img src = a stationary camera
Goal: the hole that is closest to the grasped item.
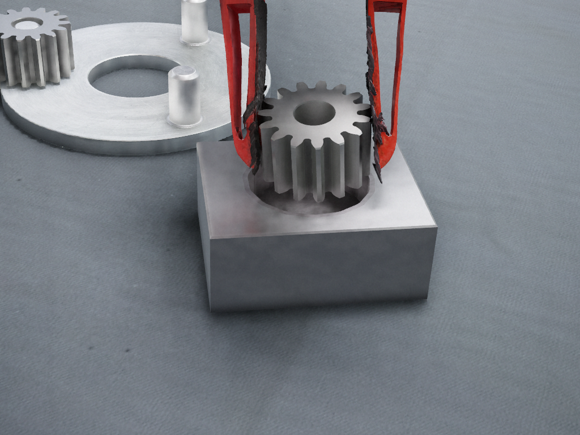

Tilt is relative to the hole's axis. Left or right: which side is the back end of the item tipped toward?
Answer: Left
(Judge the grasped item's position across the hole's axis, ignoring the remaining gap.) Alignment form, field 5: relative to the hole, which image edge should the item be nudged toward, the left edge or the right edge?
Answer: Left edge
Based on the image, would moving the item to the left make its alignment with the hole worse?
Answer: No
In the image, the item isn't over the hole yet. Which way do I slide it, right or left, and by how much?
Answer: Left, 2.4 mm
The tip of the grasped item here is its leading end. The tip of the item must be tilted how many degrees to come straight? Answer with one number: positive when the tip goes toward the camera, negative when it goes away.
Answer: +8.4°
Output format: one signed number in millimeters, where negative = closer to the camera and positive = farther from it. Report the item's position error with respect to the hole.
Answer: 3.3
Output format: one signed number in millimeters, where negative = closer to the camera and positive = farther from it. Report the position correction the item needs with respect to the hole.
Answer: -3.3
